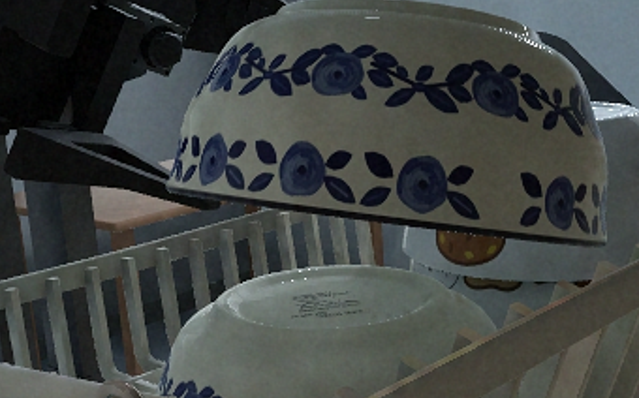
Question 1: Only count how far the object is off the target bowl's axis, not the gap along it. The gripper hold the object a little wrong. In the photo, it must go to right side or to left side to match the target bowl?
Left side

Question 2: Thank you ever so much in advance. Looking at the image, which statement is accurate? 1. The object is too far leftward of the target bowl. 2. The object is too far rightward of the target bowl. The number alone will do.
2

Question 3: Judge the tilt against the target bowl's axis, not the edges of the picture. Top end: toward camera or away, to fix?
toward

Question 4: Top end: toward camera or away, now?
away

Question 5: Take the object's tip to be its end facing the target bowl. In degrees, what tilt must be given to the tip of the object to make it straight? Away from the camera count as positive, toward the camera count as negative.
+11°

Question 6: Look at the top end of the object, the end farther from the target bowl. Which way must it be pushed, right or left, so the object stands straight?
Left

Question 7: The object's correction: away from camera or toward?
Away from the camera.

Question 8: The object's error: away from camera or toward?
Toward the camera.

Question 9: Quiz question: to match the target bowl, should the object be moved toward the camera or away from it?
Away from it
